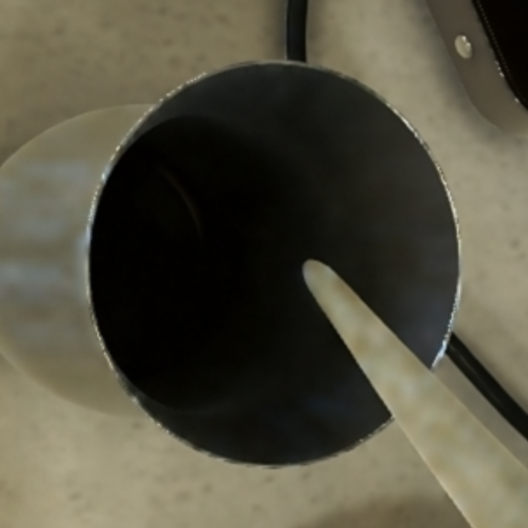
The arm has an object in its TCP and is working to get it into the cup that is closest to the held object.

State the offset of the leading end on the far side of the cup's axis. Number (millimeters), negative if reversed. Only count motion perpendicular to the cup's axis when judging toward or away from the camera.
0

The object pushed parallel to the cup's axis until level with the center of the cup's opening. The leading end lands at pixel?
[285, 265]

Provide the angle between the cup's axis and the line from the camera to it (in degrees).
23 degrees

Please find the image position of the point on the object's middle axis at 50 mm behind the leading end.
[347, 310]

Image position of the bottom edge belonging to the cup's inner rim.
[281, 464]

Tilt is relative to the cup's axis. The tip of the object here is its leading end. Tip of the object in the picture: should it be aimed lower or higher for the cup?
lower

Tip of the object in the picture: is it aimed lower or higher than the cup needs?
higher

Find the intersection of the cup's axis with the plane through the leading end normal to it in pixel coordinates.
[310, 266]

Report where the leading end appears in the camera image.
[309, 266]

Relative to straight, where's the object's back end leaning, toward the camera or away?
It's leaning toward the camera.

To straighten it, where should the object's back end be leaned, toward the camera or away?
It should be leaned away from the camera.

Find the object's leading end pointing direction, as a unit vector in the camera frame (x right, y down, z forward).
[-0.13, -0.19, 0.97]
